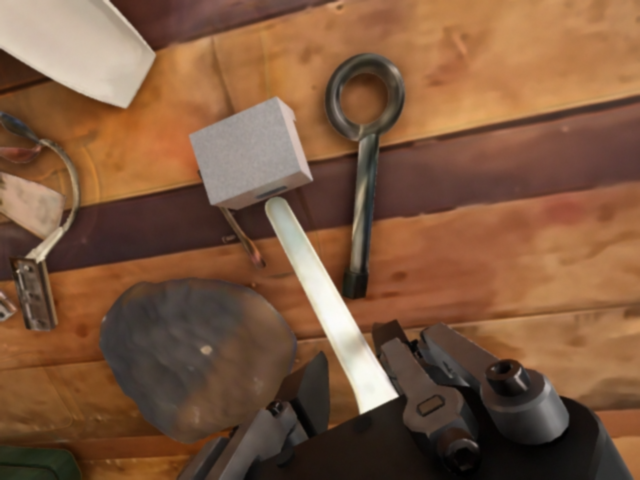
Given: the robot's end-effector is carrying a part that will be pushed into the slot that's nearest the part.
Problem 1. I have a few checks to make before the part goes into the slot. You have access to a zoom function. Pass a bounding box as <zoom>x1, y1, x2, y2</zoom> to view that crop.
<zoom>210, 160, 350, 300</zoom>
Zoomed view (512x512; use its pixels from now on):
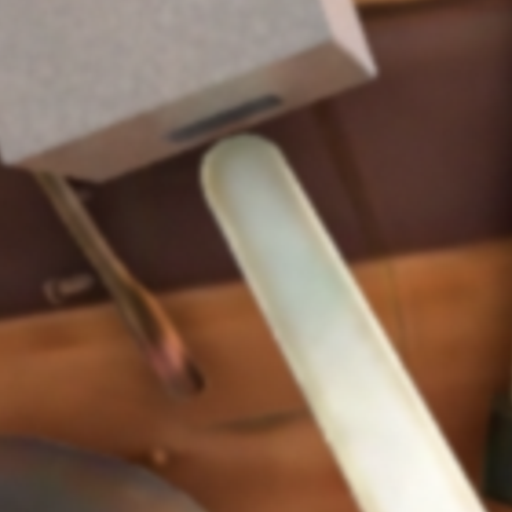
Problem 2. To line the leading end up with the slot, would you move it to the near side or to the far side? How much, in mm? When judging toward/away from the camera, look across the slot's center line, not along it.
Unclear from this view: somewhere between 6.0 mm to the near side and 5.0 mm to the far side. I'd look again from closer, or from another side.
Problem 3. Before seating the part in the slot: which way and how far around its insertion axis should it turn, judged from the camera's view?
counterclockwise 19°
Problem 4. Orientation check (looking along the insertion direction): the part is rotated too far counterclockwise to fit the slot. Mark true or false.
False
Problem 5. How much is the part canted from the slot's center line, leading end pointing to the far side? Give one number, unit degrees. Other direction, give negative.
+10
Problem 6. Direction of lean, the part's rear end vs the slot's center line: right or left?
Right
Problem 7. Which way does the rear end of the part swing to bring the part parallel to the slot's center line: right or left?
Left
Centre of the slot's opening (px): (222, 119)
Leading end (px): (225, 142)
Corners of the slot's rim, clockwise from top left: (156, 137), (271, 93), (287, 102), (177, 144)
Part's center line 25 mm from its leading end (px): (295, 271)
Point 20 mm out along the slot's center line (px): (259, 233)
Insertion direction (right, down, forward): [-0.31, -0.95, 0.04]
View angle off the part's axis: 67°
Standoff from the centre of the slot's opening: 4.3 mm
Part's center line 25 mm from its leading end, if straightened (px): (272, 286)
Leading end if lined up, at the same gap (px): (230, 143)
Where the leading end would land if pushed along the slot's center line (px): (217, 117)
